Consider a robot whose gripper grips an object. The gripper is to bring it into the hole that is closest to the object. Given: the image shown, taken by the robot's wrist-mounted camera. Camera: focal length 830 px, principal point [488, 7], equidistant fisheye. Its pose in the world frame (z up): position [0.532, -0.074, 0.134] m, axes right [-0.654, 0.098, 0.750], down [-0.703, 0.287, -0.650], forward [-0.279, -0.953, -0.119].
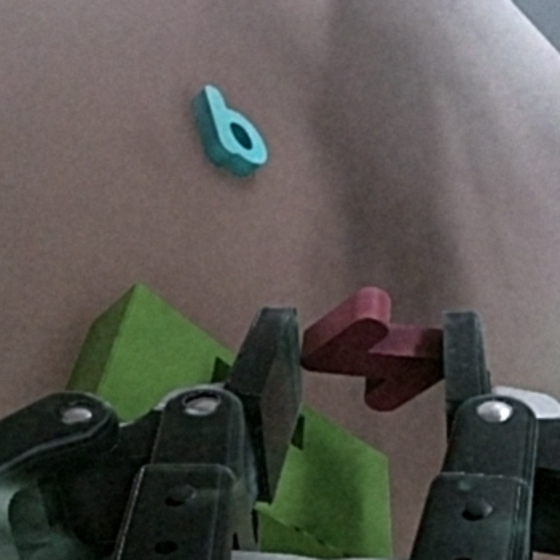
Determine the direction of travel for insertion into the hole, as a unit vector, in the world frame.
[0.00, 0.00, -1.00]

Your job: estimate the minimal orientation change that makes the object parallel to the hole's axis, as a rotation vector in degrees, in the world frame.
[8, -4, 0]

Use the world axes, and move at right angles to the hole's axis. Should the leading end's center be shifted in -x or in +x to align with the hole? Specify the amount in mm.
+x, 2.4 mm

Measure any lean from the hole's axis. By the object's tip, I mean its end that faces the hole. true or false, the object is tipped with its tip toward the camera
false

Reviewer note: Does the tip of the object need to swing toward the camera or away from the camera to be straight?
The tip needs to swing 9° toward the camera.

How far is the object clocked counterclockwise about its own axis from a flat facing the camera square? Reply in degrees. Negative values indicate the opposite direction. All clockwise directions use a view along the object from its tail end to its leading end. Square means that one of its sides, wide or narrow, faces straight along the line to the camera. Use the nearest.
36

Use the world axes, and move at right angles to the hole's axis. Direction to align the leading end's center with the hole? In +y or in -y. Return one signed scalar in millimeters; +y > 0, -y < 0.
-6.6

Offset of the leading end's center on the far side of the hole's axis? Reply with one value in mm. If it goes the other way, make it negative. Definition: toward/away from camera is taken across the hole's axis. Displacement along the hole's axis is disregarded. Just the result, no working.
-4.6

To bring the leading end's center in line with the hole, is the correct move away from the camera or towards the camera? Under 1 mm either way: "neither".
away
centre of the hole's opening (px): [259, 404]
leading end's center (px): [341, 377]
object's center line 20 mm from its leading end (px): [405, 331]
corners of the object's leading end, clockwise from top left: [299, 336], [383, 385], [382, 415], [295, 367]
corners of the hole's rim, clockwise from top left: [216, 355], [304, 416], [302, 451], [209, 389]
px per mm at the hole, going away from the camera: 2.6
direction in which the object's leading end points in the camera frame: [-0.71, 0.65, 0.27]
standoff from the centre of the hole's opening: 24.8 mm
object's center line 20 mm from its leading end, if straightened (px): [411, 326]
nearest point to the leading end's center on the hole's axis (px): [334, 350]
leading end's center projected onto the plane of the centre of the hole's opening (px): [263, 430]
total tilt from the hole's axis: 9 deg
